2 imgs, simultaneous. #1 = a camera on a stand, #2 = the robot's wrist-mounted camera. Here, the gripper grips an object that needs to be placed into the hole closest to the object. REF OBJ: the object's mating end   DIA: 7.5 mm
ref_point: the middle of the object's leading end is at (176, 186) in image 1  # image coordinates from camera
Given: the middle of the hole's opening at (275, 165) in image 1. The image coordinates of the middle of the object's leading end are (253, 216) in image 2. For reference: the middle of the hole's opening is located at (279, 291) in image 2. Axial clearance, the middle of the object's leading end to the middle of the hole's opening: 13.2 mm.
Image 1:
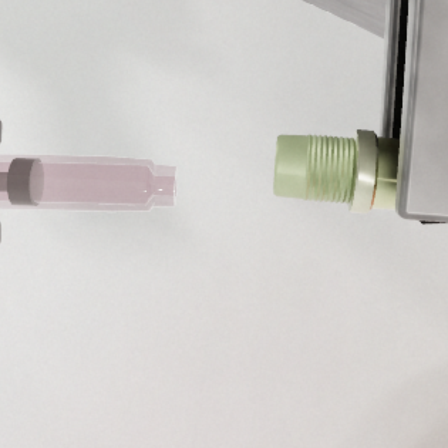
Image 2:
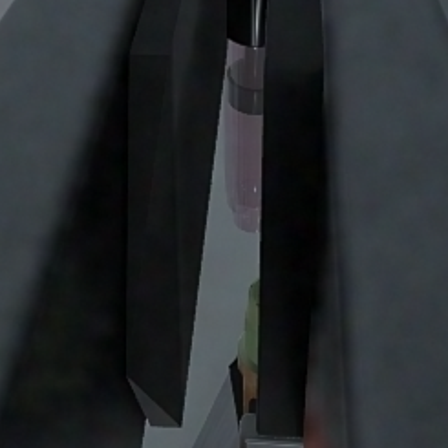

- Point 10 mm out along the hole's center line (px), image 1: (201, 161)
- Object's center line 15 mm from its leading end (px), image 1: (68, 182)
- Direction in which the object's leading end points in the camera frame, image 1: [0.99, 0.04, 0.16]
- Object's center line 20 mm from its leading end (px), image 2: (255, 94)
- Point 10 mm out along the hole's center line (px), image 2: (281, 234)
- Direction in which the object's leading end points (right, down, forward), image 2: [-0.02, 0.84, 0.54]
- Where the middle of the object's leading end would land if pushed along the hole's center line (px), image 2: (253, 293)
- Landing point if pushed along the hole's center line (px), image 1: (273, 191)
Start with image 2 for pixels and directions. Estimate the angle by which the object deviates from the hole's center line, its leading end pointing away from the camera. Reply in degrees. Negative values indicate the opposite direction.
6.0
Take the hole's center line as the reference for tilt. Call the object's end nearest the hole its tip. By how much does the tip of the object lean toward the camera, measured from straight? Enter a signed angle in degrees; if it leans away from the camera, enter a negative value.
-6.0°
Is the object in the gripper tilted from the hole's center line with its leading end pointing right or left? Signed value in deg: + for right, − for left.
-0.2
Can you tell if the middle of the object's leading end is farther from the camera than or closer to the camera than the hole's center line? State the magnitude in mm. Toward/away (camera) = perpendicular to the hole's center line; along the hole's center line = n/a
0.4 mm closer
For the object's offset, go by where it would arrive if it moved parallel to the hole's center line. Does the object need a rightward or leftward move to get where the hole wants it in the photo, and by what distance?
Rightward, 3.5 mm
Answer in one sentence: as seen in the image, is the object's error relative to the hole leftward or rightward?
Its error is leftward.
